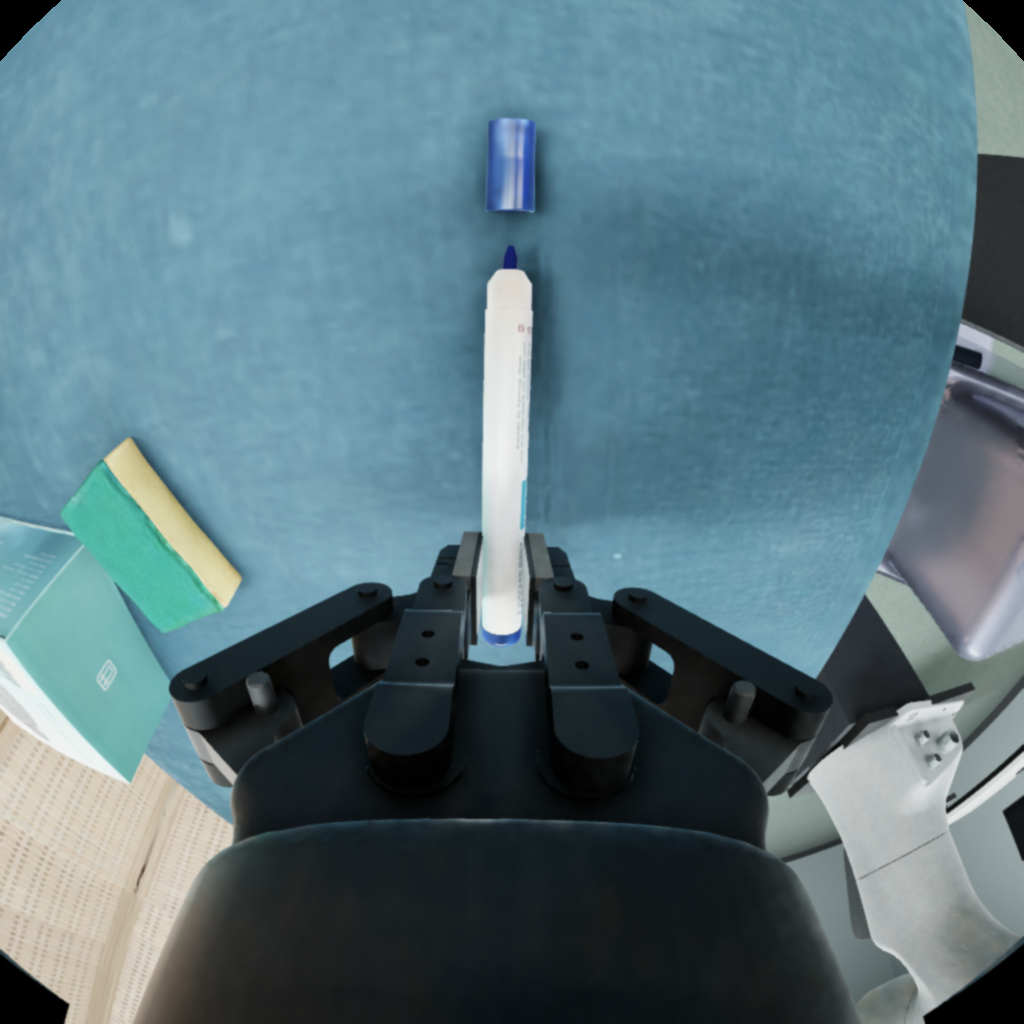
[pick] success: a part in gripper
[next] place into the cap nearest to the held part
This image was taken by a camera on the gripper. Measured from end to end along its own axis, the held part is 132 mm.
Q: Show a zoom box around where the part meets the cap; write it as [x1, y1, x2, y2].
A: [410, 180, 570, 340]
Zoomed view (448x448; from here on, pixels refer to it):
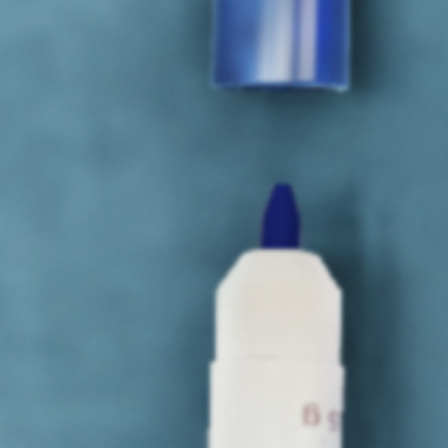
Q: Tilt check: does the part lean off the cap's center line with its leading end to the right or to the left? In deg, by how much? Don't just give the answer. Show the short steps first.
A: Leading end at [282, 185]
20 mm back along its center line: [277, 363]
If it were straight, that would be at [279, 361]
The difference has a component of 1.7 px to the left
At about 9.24 px/mm, that's 1.7 / 9.24 = 0.2 mm
Its back end leans asin(0.2 / 20) = 1° that way, so its leading end points to the right
Answer: right, 1°
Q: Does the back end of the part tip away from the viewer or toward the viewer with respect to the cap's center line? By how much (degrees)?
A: toward, 16°
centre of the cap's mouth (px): [279, 87]
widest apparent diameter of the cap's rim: 124 px
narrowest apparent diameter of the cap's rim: 5 px
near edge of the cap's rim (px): [279, 85]
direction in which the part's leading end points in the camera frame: [0.03, -0.95, -0.32]
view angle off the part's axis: 76°
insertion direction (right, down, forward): [0.02, -0.83, -0.56]
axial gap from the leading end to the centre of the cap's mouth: 11.3 mm
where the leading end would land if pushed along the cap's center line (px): [284, 85]
